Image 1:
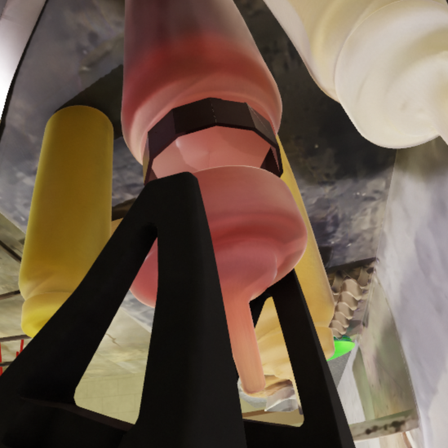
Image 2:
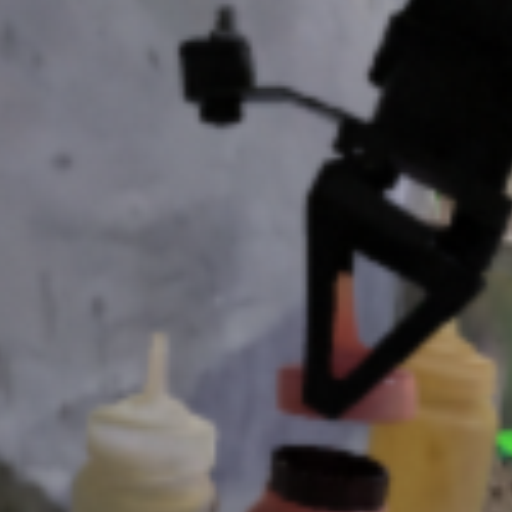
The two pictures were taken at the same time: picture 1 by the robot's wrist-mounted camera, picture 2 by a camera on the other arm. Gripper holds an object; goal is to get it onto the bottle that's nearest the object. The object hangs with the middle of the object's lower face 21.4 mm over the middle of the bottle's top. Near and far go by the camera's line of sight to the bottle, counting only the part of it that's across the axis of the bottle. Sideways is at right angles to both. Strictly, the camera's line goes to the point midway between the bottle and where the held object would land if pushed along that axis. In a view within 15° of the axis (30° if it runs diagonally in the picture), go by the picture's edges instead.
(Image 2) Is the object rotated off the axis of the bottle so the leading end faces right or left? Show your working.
Leading end at (346, 412)
50 mm back along its center line: (346, 283)
If it were straight, that would be at (360, 285)
The difference has a component of 14.2 px left
At about 2.56 px/mm, that's 14.2 / 2.56 = 5.5 mm
Its back end leans asin(5.5 / 50) = 6° that way, so its leading end points right
So: right
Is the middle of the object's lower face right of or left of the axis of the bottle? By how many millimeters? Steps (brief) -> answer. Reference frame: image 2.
Leading end at (346, 412), bottle at (329, 461)
Gap along the axis ≈ 21.4 mm
Pushed straight on, it lands at (338, 465)
Its miss has a component of 9.3 px right
Scale that way ≈ 2.45 px/mm
Offset = 9.3 / 2.45 = 3.8 mm
So: right, 3.8 mm
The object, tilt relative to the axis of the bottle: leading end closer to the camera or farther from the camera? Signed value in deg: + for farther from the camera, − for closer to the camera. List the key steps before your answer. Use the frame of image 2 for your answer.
If it were straight, the object would be seen about 79° from end-on
It's seen about 81° from end-on
Its back end leans 81 - 79 = 2° farther from the camera, so its leading end points closer to the camera
So: -2
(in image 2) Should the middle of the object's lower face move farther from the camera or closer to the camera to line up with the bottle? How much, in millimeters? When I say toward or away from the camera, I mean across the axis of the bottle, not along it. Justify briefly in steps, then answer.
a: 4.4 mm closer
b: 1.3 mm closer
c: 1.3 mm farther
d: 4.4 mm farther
Image 2: leading end at (346, 412), bottle at (329, 461)
Image 1: leading end at (207, 226), bottle at (215, 177)
Let g be the gap along the axis, d the offset away from image 2's camera, and s the offset to the right in image 2
s ≈ 3.8 mm
In image 2 it looks 19.7 mm out along the axis: 0.97 g + 0.24 d = 19.7
In image 1 it looks -5.5 mm across the axis (right is positive): 0.51 d - 0.86 s = -5.5
Solving: g = 21.4 mm, d = -4.4 mm
So: d
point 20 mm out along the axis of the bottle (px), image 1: (224, 223)
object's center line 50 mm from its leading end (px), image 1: (250, 378)
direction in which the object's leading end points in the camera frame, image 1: [-0.15, -0.78, 0.60]
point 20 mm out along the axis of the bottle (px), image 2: (336, 412)
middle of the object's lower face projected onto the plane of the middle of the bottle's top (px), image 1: (199, 177)
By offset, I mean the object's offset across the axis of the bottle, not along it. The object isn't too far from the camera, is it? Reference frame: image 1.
No, it isn't.
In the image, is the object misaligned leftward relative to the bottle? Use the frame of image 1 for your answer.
Yes
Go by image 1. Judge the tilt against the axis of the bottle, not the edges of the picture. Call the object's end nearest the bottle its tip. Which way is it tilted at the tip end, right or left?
left
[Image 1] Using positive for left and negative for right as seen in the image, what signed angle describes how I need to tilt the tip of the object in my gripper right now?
-7°
